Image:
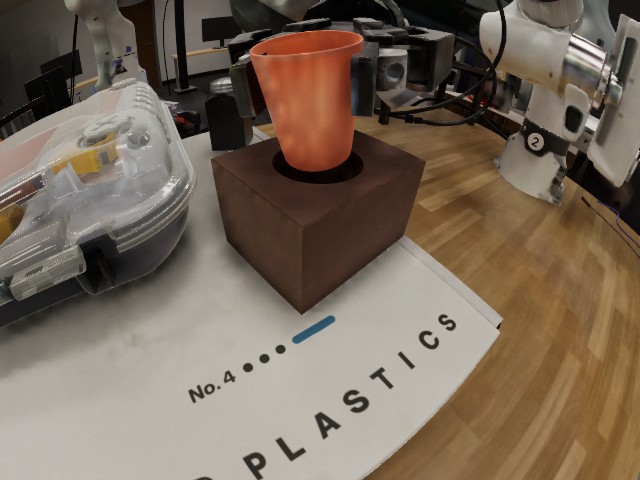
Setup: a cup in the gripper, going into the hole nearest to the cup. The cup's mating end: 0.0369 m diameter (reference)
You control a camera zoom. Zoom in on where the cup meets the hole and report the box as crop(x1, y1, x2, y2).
crop(210, 0, 430, 220)
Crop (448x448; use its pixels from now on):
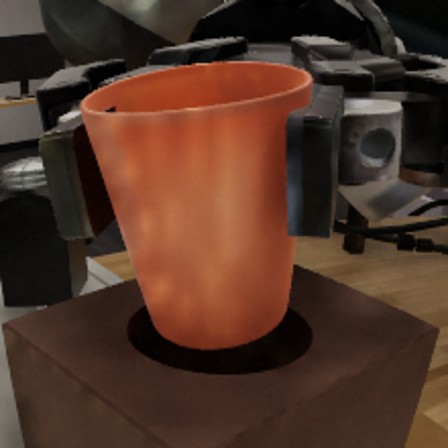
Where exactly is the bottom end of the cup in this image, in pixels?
(219, 311)
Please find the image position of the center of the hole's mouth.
(220, 326)
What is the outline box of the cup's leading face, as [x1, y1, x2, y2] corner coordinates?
[152, 275, 286, 354]
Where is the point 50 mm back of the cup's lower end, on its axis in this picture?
(196, 92)
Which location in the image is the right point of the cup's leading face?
(288, 308)
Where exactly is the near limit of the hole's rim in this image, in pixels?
(217, 375)
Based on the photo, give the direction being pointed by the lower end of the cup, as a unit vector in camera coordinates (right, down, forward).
[0.08, 0.59, 0.80]
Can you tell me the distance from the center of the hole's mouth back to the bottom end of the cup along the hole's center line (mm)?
3.5 mm
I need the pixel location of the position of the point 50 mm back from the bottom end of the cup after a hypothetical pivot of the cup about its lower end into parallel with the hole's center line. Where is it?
(233, 85)
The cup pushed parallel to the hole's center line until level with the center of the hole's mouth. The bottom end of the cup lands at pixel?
(218, 324)
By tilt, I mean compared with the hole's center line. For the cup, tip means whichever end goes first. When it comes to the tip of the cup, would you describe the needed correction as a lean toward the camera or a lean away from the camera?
Toward
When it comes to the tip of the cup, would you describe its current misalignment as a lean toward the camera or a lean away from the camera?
Away
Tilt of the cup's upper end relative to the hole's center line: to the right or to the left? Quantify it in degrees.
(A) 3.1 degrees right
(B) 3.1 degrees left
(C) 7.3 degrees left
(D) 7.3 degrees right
C
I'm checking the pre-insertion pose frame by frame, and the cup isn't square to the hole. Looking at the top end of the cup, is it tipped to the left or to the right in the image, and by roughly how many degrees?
To the left, about 7.3°
